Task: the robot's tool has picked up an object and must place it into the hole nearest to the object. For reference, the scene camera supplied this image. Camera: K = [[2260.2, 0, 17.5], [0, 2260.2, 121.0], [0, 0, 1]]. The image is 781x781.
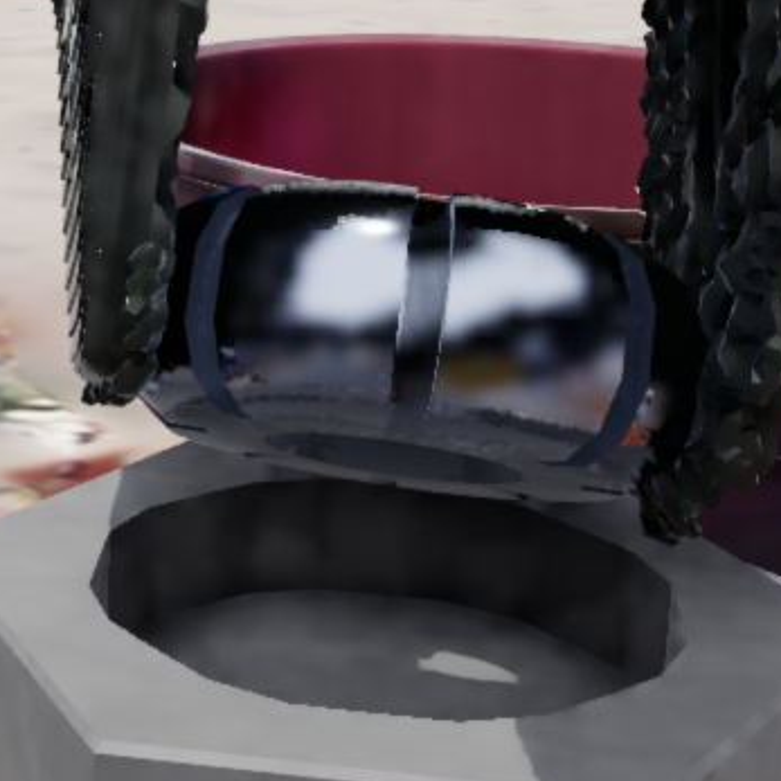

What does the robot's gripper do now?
Swing the object's top 3 degrees left and 27 degrees towards the camera, pivoting on its bottom. Then guide it straight in.
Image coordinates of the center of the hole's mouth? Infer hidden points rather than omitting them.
(383, 584)
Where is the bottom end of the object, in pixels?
(392, 458)
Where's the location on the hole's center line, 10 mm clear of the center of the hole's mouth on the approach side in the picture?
(391, 448)
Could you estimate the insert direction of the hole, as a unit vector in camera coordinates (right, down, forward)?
[-0.03, 0.98, 0.20]
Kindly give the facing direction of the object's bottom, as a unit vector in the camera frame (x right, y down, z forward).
[-0.16, 0.96, -0.25]
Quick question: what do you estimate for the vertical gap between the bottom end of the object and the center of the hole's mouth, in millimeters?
9.3
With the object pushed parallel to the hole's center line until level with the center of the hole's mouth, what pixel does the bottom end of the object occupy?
(384, 584)
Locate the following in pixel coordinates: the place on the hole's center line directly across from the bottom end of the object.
(391, 459)
